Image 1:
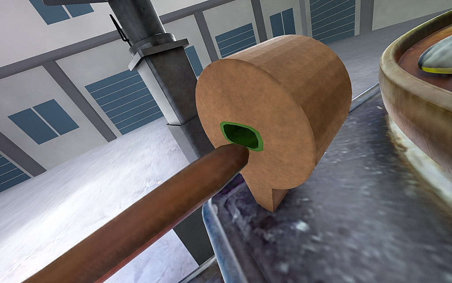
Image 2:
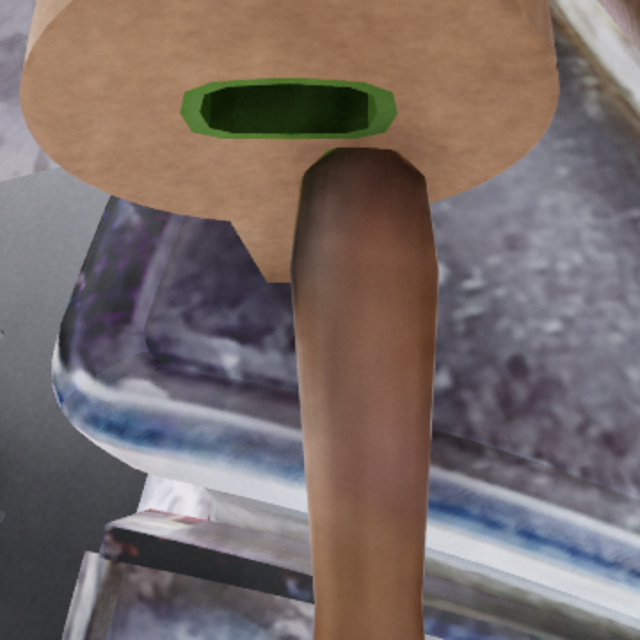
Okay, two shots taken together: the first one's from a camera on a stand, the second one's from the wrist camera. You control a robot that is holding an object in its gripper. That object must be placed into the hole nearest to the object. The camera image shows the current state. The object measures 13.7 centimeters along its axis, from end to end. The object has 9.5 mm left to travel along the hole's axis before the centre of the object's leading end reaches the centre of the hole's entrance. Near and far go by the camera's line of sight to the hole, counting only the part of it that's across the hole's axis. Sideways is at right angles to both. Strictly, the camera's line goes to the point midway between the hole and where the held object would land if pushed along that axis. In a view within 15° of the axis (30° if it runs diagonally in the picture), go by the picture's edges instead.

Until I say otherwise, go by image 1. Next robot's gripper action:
Tilt the object's tail end 4 degrees down in the image and 3 degrees away from the camera, pivoting on its leading end. Move the object 5 mm up in the image and 9 mm away from the camera. Then slide it straight in.
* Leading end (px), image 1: (241, 147)
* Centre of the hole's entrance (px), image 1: (239, 135)
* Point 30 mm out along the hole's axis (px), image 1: (197, 170)
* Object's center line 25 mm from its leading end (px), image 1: (198, 179)
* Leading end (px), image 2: (363, 152)
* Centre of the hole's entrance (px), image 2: (289, 110)
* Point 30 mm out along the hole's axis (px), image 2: (286, 272)
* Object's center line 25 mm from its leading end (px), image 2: (365, 288)
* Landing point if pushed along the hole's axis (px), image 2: (362, 105)
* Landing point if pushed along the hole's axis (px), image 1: (253, 137)
